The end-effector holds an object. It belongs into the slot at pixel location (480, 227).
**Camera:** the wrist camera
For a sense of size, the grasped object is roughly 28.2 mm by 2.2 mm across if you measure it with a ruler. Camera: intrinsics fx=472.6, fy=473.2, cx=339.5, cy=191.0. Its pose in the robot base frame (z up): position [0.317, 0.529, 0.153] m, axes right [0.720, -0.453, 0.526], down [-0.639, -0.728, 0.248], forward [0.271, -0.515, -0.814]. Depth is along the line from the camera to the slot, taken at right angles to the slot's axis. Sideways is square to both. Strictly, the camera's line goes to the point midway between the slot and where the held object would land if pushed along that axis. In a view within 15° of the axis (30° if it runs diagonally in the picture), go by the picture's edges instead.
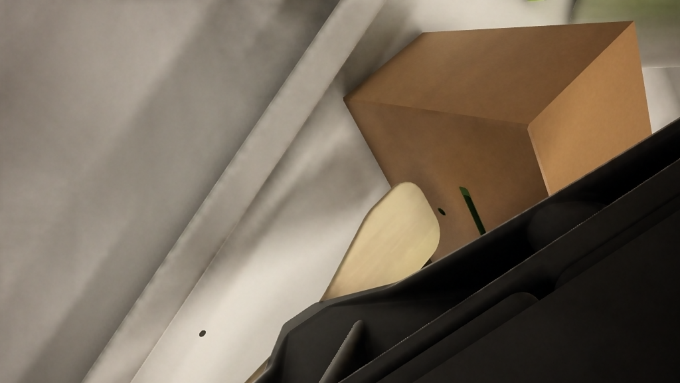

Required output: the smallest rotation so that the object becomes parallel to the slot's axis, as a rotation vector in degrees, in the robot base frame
[0, -13, 7]
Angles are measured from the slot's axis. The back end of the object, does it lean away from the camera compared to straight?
No
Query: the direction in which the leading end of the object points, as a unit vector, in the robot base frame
[0.97, -0.12, -0.22]
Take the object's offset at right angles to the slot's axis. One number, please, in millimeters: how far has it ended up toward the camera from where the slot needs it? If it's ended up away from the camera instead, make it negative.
-3 mm
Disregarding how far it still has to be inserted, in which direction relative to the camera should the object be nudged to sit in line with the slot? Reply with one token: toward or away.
toward
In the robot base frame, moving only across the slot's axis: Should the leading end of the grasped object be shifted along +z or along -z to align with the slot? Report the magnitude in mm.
14 mm +z
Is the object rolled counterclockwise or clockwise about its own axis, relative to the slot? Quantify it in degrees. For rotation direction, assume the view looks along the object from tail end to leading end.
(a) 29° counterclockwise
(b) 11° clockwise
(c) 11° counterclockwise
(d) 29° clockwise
c
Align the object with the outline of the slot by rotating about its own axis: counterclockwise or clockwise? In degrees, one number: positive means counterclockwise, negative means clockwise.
-11
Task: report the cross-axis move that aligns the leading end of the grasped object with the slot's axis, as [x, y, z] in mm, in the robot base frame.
[0.0, -10.6, 14.1]
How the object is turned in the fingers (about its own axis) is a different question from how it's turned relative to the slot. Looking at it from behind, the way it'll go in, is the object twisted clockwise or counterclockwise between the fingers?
clockwise
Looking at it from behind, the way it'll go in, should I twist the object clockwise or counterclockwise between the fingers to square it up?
counterclockwise
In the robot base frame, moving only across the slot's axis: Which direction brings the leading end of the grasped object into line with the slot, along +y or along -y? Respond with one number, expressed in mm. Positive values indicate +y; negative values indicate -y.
-11
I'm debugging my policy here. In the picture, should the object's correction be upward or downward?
Downward
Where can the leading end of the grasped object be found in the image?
(428, 204)
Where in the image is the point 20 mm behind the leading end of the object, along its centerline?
(394, 241)
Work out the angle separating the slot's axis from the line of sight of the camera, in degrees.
65
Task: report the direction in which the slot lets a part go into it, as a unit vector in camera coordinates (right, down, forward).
[0.72, -0.64, 0.27]
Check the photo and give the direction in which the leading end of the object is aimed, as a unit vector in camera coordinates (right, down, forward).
[0.64, -0.58, 0.51]
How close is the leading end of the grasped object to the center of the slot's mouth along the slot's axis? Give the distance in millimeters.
6 mm
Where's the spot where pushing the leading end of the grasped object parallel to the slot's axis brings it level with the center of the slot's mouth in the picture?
(440, 193)
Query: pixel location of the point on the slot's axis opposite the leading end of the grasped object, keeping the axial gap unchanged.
(468, 239)
